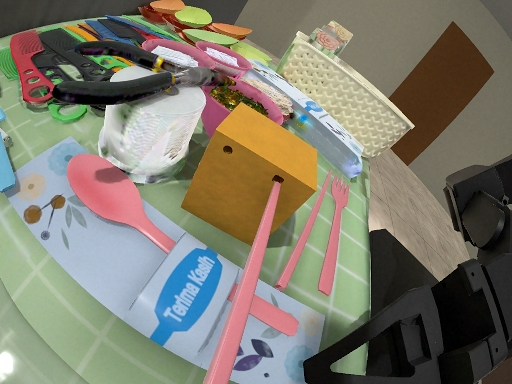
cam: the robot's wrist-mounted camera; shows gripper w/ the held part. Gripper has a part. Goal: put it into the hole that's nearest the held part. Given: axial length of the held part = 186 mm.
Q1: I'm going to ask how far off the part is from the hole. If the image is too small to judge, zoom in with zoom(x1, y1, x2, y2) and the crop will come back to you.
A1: zoom(220, 150, 320, 250)
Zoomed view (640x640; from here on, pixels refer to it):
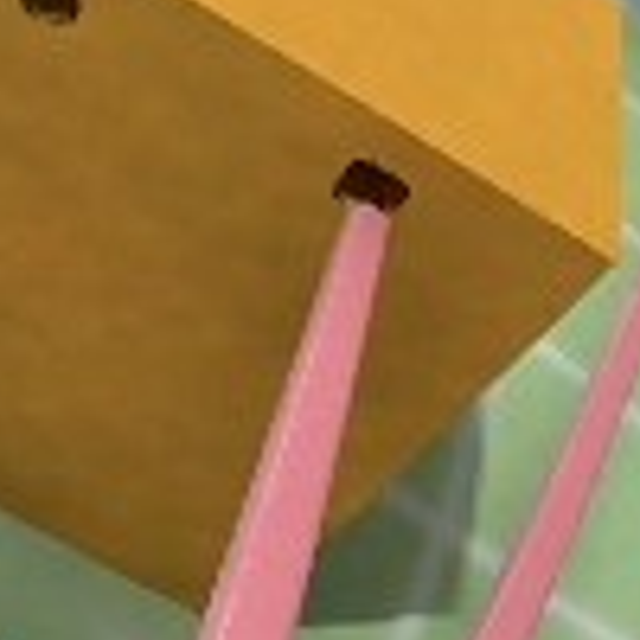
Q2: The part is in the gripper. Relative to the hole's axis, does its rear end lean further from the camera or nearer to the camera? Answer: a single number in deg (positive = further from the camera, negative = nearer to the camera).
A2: 0
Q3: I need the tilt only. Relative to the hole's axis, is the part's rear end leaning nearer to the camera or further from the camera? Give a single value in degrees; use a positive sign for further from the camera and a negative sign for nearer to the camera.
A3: 0
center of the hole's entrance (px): (370, 191)
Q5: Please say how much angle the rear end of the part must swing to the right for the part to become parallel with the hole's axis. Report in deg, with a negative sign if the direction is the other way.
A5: 1
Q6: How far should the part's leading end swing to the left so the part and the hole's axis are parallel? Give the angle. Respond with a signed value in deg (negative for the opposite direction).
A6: 1
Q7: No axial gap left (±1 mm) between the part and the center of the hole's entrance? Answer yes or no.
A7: yes
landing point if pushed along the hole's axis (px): (367, 219)
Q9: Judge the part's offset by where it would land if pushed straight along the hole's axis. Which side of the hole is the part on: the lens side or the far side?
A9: the far side
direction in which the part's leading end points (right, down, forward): [0.24, -0.61, 0.76]
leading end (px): (366, 221)
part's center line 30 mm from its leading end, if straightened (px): (292, 515)
